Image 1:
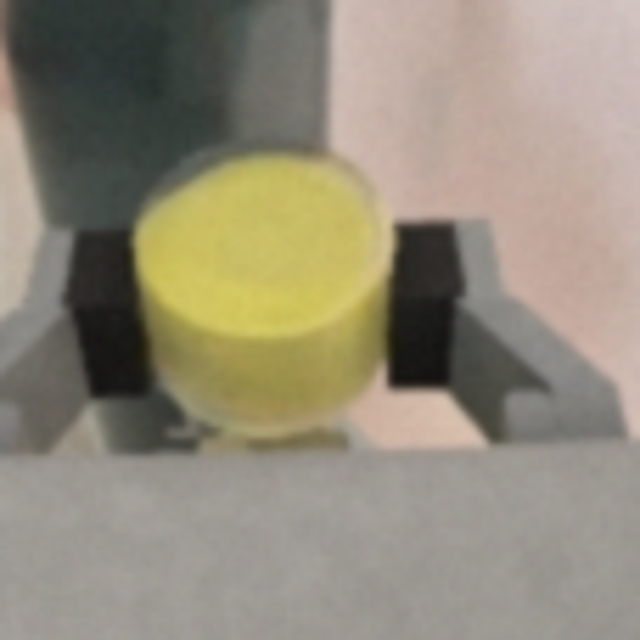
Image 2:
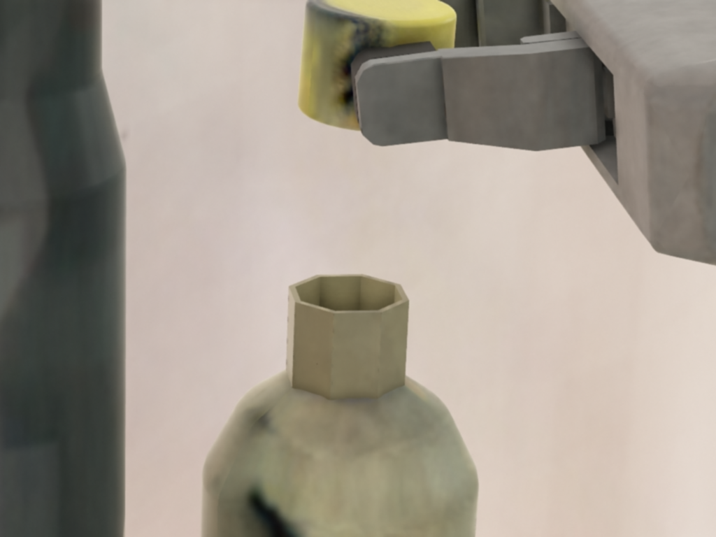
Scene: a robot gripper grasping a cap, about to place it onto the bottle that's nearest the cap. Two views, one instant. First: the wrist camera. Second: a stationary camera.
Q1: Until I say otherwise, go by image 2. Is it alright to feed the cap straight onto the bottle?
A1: Not yet. Move the cap 3.8 mm left. Then guide it straight on.
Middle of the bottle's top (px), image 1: (275, 465)
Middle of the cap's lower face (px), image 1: (269, 338)
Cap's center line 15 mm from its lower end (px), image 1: (265, 274)
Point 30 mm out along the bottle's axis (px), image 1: (271, 366)
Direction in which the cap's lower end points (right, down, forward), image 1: [-0.01, 0.61, 0.79]
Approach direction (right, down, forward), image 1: [-0.02, 0.64, 0.77]
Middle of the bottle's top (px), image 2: (348, 293)
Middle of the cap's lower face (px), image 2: (372, 113)
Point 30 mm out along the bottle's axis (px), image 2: (353, 167)
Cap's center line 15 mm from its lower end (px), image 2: (377, 48)
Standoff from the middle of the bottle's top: 42.6 mm
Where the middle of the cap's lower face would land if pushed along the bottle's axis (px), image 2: (364, 293)
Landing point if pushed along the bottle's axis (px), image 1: (275, 484)
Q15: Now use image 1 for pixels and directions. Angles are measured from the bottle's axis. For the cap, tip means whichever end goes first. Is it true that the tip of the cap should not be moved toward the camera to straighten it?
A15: No
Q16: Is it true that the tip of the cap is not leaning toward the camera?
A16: Yes
